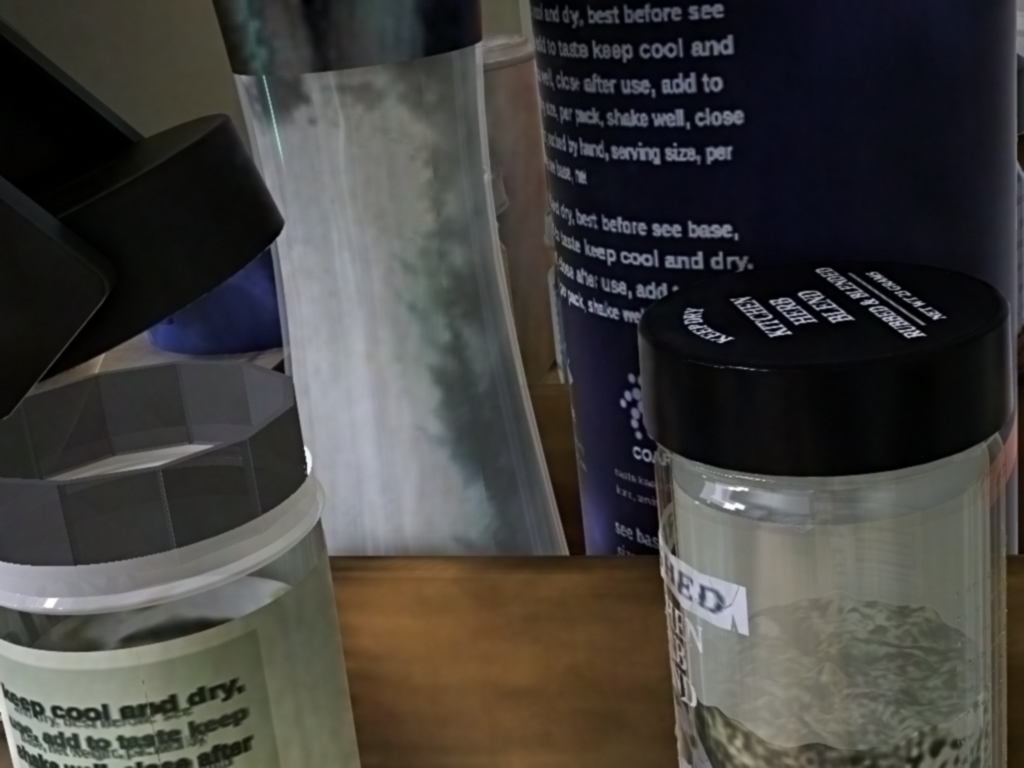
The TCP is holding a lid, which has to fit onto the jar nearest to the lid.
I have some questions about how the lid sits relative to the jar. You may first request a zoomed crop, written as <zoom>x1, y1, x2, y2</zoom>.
<zoom>0, 100, 470, 570</zoom>
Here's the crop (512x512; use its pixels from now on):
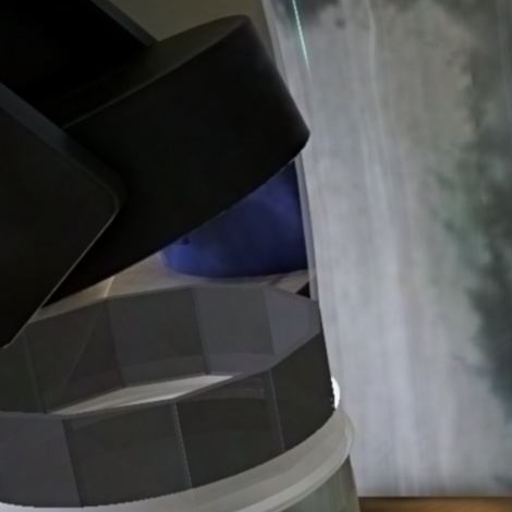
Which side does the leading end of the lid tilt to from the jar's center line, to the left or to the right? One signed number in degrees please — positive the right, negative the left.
18
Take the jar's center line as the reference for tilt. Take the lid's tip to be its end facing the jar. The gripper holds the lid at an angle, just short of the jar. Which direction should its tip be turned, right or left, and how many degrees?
Left, 18 degrees
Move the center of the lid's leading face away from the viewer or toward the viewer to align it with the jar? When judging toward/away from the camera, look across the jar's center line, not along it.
Toward
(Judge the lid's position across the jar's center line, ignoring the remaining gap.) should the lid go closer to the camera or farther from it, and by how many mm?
closer to the camera, 2.4 mm
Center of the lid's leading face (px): [116, 229]
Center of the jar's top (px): [135, 344]
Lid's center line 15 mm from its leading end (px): [52, 116]
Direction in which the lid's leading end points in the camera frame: [0.41, 0.85, 0.32]
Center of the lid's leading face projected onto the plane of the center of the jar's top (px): [138, 337]
